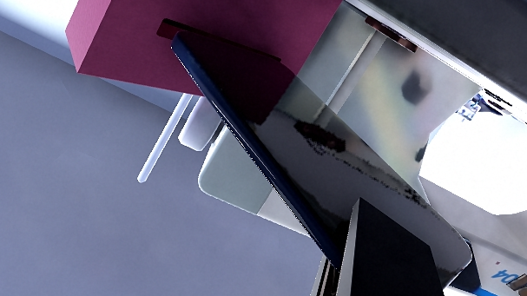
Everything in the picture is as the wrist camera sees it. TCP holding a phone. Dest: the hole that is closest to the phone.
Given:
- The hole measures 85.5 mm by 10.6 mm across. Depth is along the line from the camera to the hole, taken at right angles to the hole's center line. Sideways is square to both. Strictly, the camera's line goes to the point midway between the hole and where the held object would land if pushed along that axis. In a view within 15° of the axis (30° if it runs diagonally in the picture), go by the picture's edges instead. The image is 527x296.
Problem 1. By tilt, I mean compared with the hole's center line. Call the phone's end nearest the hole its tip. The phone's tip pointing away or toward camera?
toward
